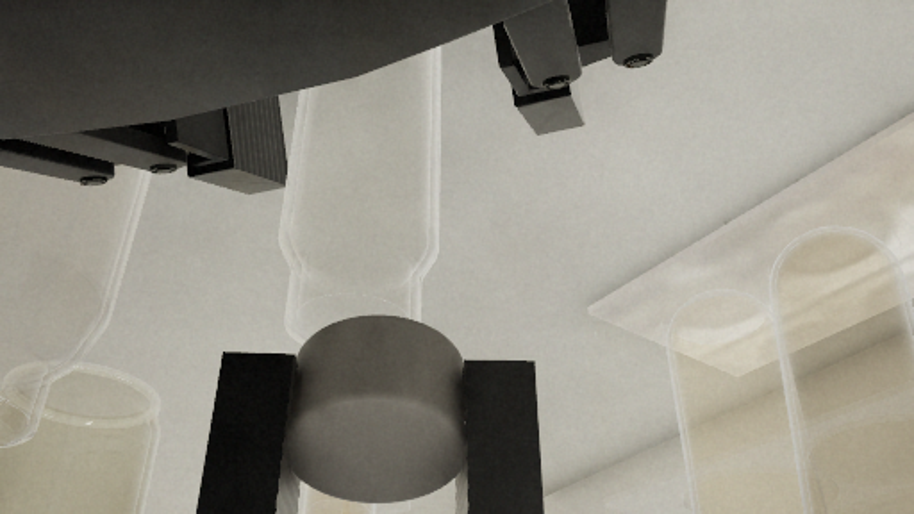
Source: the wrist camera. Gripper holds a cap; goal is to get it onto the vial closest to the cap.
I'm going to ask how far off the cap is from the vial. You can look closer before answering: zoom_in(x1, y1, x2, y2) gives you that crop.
zoom_in(230, 234, 510, 514)
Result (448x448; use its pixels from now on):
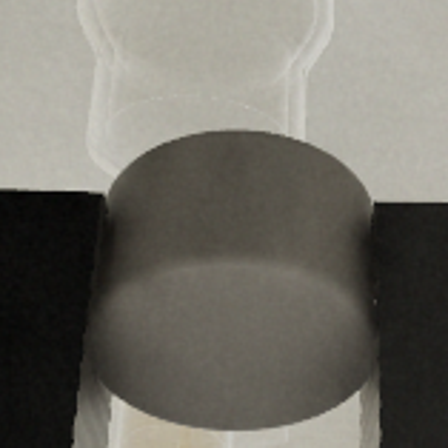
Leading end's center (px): (239, 217)
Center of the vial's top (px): (195, 166)
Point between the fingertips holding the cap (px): (239, 245)
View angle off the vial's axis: 61°
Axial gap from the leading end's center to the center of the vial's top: 3.0 mm
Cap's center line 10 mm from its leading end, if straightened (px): (233, 345)
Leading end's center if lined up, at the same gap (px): (193, 201)
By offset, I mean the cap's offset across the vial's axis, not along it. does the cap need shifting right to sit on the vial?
no
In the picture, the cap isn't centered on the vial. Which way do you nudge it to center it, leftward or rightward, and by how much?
Leftward, 3.5 mm
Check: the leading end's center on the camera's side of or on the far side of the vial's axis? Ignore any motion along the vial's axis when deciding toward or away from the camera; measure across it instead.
Far side
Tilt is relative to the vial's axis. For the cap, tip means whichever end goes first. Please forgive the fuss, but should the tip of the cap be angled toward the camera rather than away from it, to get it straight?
Yes
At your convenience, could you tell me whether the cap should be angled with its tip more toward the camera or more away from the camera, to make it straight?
Toward
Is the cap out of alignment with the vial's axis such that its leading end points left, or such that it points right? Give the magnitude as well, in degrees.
Right, 1°
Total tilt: 13°
